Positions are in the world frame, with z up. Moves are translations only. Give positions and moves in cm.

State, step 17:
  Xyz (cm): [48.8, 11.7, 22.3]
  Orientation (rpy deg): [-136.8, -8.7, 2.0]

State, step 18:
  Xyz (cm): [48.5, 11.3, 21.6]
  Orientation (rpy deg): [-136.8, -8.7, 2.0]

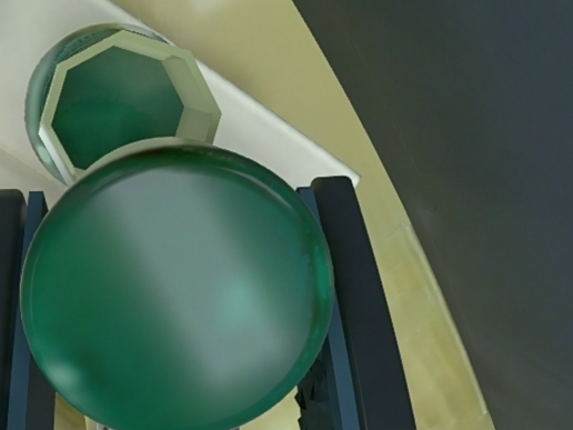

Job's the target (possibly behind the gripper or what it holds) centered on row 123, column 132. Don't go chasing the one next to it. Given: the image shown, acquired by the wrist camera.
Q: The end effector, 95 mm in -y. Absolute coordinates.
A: [48.5, 1.8, 21.6]
